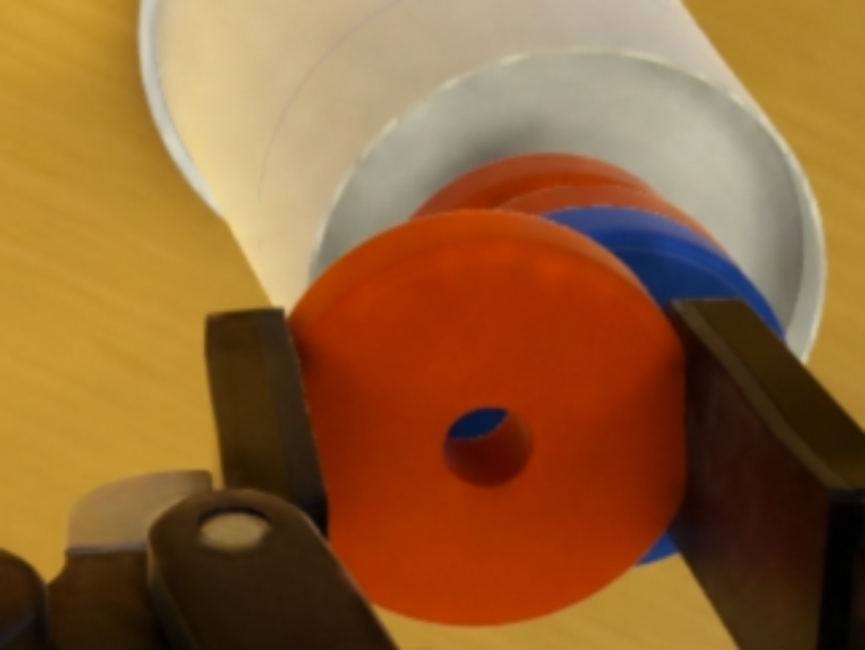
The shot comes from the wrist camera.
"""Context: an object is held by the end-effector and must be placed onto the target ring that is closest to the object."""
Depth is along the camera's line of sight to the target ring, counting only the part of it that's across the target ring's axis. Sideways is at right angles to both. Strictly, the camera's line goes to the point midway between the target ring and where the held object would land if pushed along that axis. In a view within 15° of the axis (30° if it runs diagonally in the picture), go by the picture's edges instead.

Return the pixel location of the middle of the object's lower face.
(465, 394)
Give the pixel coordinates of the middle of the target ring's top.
(610, 413)
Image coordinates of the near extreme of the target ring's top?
(531, 260)
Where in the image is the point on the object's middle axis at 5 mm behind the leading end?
(476, 421)
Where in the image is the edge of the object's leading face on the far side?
(550, 552)
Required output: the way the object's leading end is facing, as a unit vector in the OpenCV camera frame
[0.00, -0.30, 0.96]
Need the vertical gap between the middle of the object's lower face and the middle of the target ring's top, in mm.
12 mm
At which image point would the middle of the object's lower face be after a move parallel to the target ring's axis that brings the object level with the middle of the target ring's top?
(440, 339)
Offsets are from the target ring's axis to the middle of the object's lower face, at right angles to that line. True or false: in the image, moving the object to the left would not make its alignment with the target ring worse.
False
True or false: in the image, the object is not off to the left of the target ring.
False
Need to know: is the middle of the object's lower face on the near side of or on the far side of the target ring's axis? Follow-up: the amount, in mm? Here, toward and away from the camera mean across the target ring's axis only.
near side, 15 mm
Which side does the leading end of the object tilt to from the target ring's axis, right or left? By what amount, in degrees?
right, 1°
